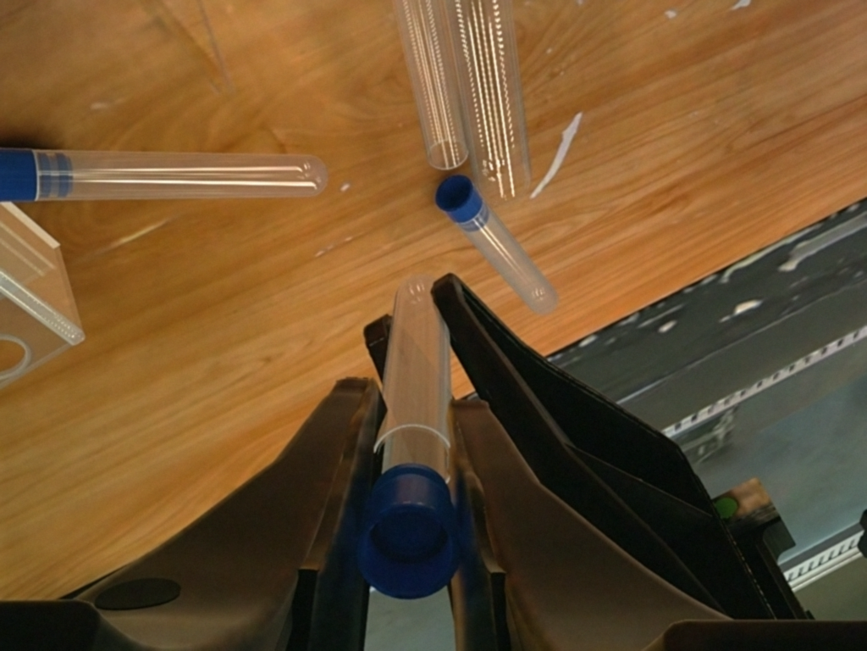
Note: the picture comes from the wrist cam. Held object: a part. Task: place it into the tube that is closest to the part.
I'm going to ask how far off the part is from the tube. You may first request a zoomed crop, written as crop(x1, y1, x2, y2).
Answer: crop(280, 410, 490, 620)
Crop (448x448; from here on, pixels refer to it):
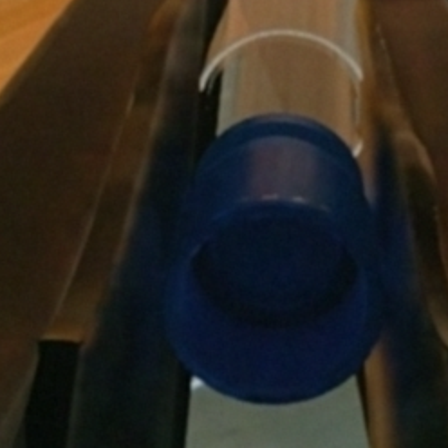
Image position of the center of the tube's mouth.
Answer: (283, 110)
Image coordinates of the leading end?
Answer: (279, 182)
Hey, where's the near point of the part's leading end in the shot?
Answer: (283, 103)
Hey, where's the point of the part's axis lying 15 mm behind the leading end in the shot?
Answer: (273, 291)
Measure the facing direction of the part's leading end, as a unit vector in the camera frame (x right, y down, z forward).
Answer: [0.00, -0.25, 0.97]
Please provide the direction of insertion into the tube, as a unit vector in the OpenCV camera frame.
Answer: [0.01, -0.35, 0.94]
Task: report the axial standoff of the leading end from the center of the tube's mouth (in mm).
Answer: 7 mm
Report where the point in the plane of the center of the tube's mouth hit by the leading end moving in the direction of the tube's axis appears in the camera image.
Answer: (282, 132)
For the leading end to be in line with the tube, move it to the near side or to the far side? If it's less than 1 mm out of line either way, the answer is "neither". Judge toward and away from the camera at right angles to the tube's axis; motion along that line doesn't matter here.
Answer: Near side
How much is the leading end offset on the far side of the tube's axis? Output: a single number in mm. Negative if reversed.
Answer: +2
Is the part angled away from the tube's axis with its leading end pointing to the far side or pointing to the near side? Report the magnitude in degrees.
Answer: Far side, 6 degrees
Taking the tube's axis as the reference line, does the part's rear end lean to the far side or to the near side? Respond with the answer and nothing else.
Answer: Near side
